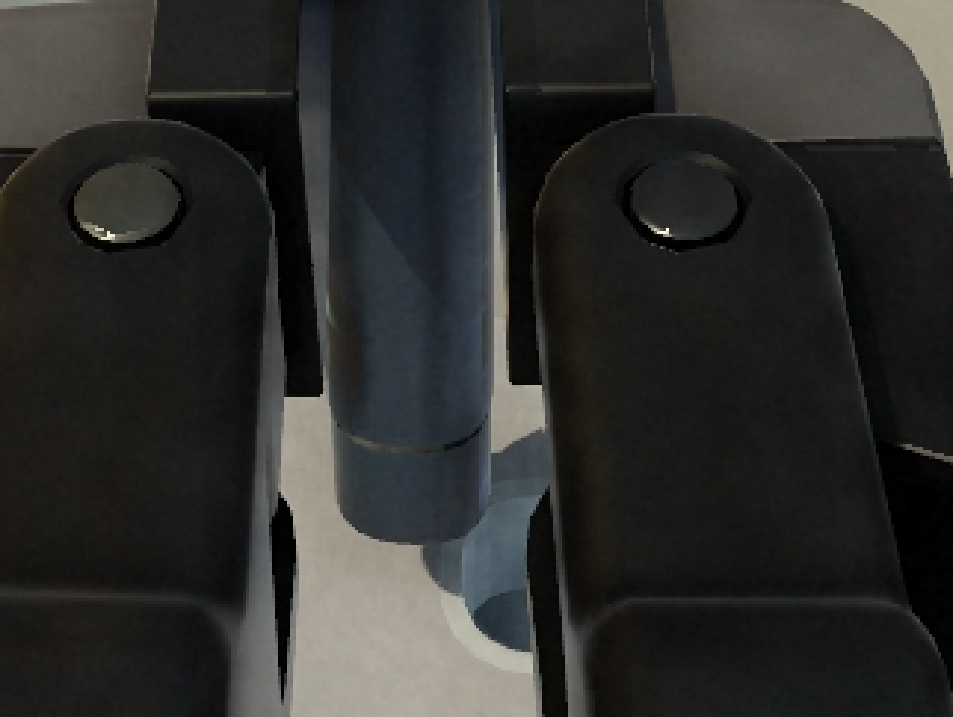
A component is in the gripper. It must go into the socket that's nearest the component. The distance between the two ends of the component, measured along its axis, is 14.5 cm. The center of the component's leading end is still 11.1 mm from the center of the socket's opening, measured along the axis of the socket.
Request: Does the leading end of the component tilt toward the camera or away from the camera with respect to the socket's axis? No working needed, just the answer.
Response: toward
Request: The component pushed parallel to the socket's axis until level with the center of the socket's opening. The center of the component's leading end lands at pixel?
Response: (416, 572)
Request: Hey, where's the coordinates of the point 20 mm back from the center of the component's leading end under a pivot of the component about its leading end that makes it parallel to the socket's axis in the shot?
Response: (407, 312)
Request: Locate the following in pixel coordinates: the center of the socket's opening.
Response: (548, 573)
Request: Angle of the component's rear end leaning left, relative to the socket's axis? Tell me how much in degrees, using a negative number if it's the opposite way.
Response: -0.2
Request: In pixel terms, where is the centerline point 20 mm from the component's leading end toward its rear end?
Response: (408, 301)
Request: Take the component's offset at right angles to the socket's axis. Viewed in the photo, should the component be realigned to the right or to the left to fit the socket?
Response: Right
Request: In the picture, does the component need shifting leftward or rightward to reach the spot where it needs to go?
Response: It needs shifting rightward.
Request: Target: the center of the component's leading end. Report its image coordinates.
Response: (413, 486)
